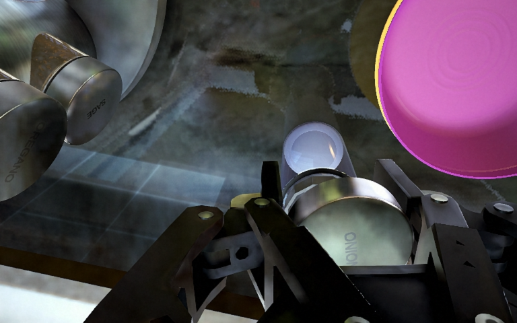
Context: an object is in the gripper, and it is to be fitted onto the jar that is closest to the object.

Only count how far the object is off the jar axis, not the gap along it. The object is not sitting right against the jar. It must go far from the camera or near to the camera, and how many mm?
Far from the camera, by 16.8 mm.
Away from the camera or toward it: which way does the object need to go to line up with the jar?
away
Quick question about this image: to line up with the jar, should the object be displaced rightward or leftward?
It should be displaced leftward.
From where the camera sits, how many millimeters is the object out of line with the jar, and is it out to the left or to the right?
7.3 mm, to the right
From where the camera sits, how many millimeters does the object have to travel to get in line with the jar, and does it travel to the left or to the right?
7.3 mm, to the left
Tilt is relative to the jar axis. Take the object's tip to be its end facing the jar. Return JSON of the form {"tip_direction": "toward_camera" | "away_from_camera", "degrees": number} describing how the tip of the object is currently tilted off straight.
{"tip_direction": "toward_camera", "degrees": 3}
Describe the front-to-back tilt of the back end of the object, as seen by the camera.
Leaning away from the camera
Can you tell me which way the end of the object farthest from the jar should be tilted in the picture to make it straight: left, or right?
Left
